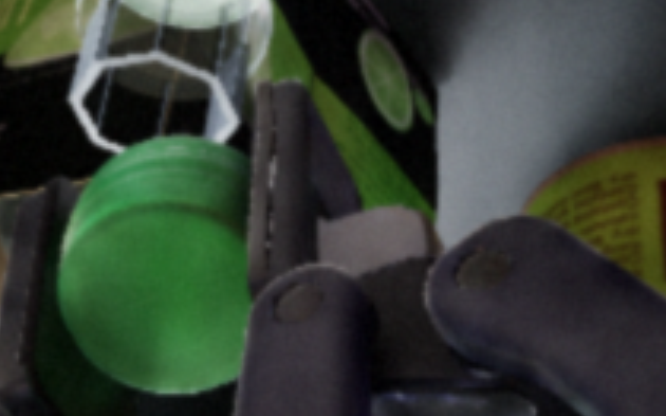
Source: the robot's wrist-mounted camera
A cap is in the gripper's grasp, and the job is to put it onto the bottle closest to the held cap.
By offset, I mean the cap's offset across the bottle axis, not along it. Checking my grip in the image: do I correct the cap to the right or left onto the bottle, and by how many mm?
Left, 6.3 mm
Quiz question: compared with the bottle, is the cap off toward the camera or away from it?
Away from it
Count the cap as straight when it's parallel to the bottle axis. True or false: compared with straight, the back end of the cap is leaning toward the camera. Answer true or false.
true
